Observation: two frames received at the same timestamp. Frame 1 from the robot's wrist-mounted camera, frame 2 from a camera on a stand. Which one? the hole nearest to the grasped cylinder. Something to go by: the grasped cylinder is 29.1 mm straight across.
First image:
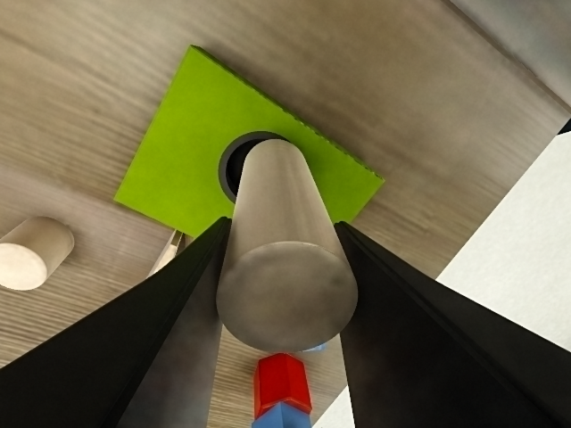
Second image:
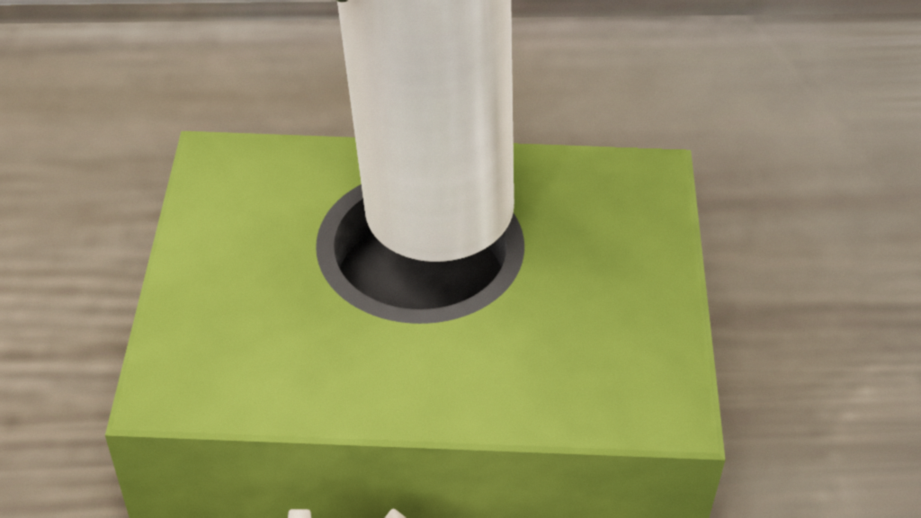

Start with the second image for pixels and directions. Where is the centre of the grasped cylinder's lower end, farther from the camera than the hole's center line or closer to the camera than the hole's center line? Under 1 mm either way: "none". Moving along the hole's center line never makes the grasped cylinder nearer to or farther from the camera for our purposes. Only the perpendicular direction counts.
farther
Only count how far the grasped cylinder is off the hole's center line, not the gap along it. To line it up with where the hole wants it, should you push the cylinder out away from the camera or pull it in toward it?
Pull in
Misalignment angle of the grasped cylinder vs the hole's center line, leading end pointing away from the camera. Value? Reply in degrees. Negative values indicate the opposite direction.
1
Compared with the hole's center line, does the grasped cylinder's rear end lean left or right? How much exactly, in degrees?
3° left
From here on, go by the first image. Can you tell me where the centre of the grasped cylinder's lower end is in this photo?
(275, 170)
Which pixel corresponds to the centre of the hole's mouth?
(261, 174)
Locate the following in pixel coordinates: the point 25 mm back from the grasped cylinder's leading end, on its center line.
(277, 190)
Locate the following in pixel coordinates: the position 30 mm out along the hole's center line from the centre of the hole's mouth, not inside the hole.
(265, 199)
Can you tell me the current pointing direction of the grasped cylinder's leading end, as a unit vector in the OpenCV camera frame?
[-0.06, -0.43, 0.90]
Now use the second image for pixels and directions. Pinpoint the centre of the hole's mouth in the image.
(420, 243)
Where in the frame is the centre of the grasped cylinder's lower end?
(439, 206)
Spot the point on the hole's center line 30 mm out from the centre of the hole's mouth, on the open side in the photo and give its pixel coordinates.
(420, 129)
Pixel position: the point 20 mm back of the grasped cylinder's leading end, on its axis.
(434, 131)
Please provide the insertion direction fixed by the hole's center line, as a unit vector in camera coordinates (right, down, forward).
[-0.02, 0.67, 0.74]
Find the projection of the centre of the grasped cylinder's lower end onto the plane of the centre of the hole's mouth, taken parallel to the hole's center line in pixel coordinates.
(439, 221)
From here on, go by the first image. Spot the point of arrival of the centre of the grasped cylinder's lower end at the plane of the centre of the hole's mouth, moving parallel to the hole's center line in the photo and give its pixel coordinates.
(274, 167)
